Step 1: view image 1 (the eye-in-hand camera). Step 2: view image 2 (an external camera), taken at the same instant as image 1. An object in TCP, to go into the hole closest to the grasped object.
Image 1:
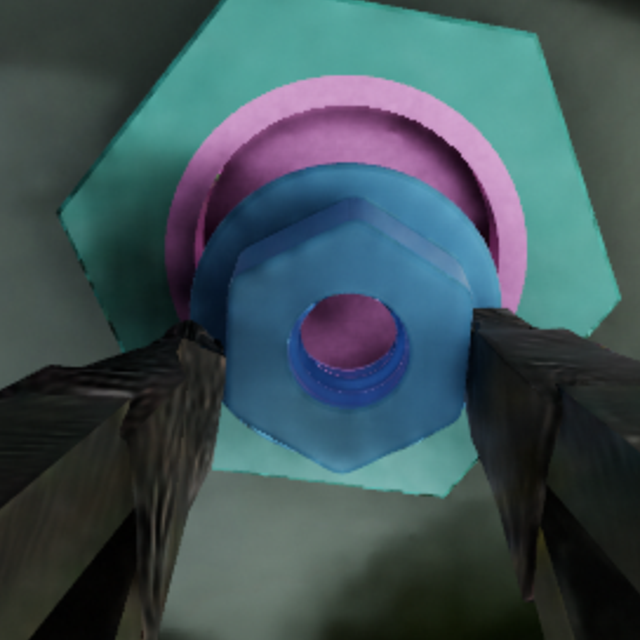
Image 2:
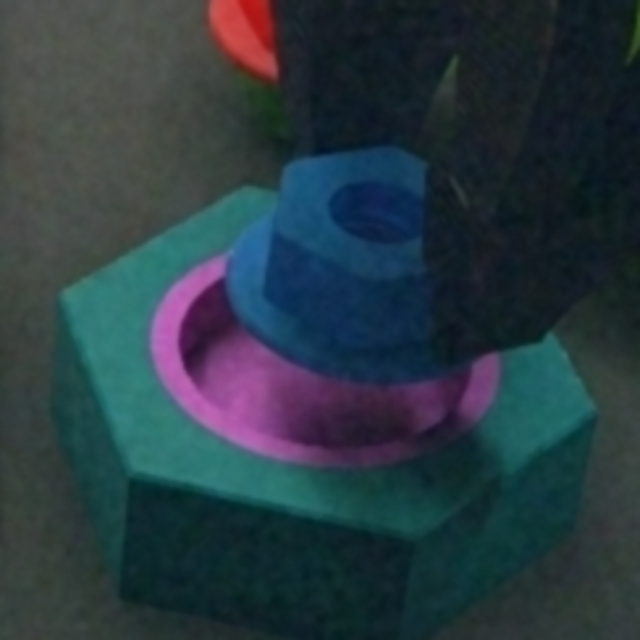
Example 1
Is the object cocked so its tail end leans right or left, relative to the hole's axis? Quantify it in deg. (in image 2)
1° right
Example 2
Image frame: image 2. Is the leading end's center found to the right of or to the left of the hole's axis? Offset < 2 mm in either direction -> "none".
Right
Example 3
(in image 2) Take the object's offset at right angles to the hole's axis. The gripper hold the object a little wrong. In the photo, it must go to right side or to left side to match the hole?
Left side
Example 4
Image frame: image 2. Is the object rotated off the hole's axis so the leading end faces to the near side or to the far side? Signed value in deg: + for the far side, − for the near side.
-1
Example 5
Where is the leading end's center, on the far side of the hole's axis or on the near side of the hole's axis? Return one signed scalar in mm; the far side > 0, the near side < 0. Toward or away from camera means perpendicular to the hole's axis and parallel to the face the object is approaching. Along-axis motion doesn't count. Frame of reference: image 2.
2.3
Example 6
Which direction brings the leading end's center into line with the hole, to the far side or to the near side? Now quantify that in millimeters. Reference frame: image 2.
2.3 mm to the near side
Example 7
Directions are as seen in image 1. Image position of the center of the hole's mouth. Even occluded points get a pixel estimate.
(349, 258)
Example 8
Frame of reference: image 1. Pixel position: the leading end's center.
(348, 312)
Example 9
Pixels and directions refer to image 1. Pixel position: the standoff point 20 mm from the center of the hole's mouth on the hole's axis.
(350, 305)
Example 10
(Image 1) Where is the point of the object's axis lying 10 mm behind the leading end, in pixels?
(349, 342)
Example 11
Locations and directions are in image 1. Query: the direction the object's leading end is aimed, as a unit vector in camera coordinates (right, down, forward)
[-0.09, -0.27, 0.96]
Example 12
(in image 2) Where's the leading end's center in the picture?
(366, 296)
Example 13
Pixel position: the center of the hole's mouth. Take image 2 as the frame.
(325, 349)
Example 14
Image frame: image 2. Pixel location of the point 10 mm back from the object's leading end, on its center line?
(376, 231)
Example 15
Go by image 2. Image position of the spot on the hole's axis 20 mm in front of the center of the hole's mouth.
(343, 219)
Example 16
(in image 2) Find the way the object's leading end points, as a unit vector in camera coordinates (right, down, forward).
[-0.11, 0.74, 0.66]
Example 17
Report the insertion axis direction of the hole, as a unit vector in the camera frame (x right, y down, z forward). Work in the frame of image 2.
[-0.09, 0.74, 0.67]
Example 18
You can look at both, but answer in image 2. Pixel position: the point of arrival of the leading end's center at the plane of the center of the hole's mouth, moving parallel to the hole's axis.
(359, 342)
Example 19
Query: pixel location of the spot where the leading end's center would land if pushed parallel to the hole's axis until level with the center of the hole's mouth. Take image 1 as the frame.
(347, 295)
